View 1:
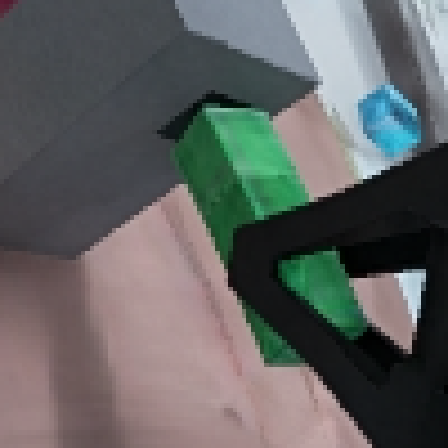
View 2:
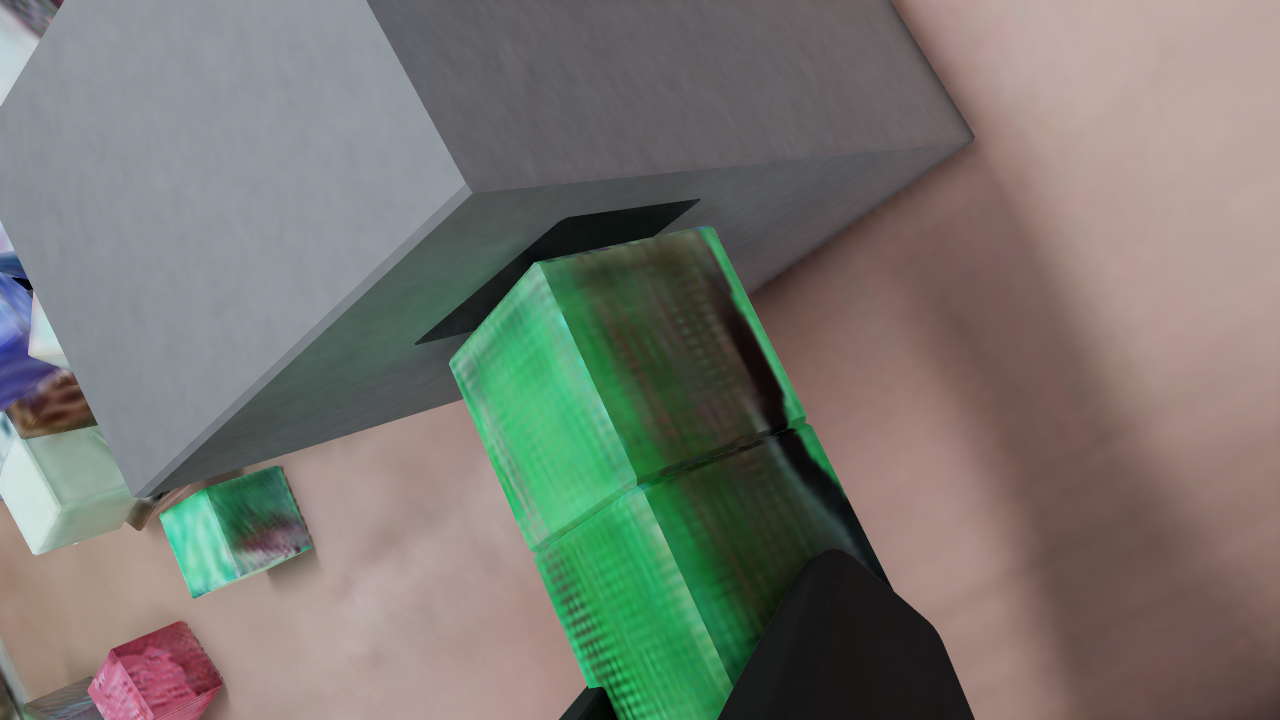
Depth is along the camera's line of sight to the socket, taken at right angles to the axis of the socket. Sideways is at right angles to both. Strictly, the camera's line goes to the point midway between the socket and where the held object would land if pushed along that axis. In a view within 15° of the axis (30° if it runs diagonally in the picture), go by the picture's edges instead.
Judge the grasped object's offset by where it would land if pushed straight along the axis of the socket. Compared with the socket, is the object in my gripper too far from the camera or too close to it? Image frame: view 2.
It's too close to the camera.
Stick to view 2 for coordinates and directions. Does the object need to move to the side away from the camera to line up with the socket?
Yes
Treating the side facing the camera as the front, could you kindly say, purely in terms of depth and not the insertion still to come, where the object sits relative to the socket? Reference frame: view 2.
In front of it
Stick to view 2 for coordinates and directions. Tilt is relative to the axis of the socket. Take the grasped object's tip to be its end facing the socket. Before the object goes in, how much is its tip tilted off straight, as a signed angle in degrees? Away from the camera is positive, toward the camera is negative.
+4°
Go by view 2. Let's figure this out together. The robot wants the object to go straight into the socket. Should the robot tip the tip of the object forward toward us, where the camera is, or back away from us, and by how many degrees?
Forward toward us, 4 degrees.
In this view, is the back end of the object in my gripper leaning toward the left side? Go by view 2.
Yes
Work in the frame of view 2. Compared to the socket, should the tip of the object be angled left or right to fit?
Left.
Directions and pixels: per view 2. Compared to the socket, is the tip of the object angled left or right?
Right.
